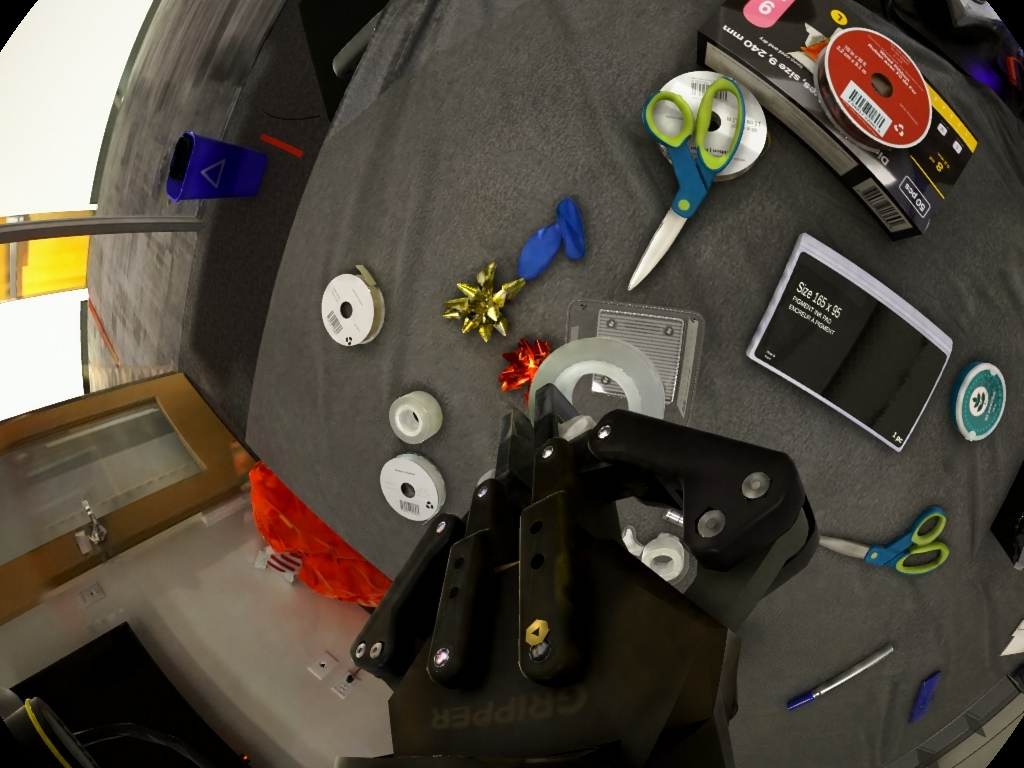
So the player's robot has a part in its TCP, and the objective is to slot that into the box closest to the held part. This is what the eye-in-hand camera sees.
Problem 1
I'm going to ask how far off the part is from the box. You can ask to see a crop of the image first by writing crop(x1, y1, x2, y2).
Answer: crop(490, 200, 830, 540)
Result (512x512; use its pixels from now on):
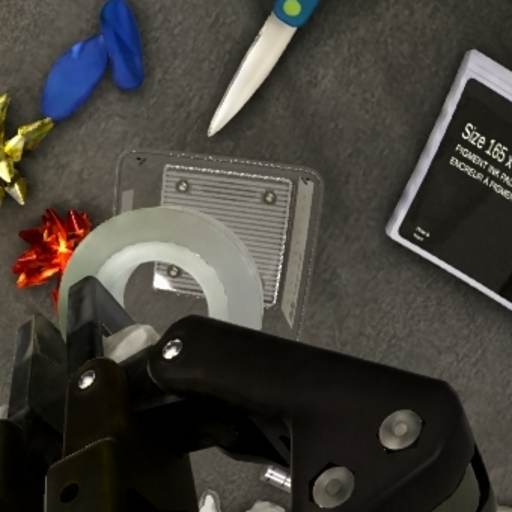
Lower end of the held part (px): [169, 301]
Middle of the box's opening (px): [209, 261]
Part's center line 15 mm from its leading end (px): [159, 310]
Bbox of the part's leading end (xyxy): [79, 206, 263, 391]
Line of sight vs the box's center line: 13°
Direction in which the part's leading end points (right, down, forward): [0.37, -0.13, 0.92]
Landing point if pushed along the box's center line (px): [210, 230]
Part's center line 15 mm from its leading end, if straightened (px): [160, 316]
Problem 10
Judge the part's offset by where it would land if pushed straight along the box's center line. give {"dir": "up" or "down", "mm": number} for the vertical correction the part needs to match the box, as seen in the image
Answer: {"dir": "down", "mm": 14.8}
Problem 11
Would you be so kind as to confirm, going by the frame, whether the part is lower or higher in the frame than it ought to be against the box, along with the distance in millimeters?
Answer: Higher, 14.8 mm
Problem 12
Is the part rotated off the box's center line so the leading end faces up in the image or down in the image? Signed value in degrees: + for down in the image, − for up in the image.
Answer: 6
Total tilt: 6°
